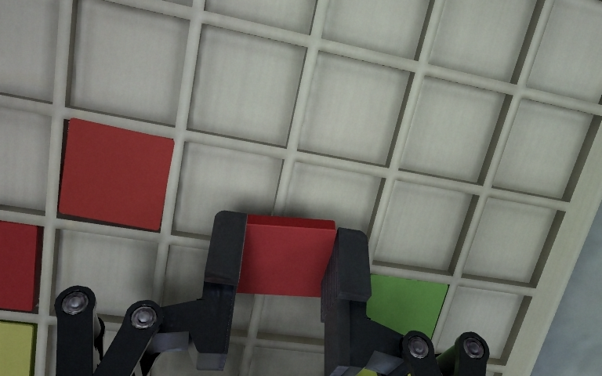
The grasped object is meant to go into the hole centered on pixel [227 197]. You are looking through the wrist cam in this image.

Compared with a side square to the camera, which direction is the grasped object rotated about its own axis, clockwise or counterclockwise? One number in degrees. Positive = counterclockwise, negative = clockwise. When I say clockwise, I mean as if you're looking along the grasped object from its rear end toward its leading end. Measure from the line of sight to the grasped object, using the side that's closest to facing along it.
-4.5
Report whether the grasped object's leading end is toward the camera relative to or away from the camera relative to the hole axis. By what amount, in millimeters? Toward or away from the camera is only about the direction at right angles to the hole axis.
15 mm away
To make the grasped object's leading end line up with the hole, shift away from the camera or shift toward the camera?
Toward
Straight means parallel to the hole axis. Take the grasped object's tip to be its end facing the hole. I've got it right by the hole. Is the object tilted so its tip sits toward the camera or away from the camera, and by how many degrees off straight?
Tip toward the camera, 19.9°
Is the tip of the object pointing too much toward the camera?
Yes
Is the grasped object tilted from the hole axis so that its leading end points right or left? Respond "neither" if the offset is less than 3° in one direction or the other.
Right
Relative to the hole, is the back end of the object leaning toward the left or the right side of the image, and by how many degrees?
Toward the left side, 6.2 degrees
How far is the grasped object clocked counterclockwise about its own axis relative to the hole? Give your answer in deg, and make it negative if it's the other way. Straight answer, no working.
7.3
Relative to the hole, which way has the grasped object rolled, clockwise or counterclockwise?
Counterclockwise
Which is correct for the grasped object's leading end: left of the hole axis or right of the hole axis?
Right
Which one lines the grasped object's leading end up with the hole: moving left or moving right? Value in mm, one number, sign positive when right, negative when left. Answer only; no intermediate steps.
-13
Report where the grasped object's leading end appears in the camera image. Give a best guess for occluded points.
(281, 253)
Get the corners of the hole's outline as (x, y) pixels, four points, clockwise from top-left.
(183, 140), (285, 158), (266, 249), (169, 235)
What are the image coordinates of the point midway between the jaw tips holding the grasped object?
(286, 246)
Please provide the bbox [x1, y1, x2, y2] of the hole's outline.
[169, 140, 285, 249]
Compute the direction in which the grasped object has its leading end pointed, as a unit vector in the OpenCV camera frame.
[-0.03, -0.60, 0.80]
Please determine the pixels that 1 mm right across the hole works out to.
3.7
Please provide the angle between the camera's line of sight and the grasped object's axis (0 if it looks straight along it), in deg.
45.3
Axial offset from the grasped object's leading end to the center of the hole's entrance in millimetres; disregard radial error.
7 mm
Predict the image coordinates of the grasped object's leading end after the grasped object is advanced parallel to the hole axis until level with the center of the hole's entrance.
(279, 242)
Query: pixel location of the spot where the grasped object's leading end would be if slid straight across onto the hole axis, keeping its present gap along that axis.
(226, 205)
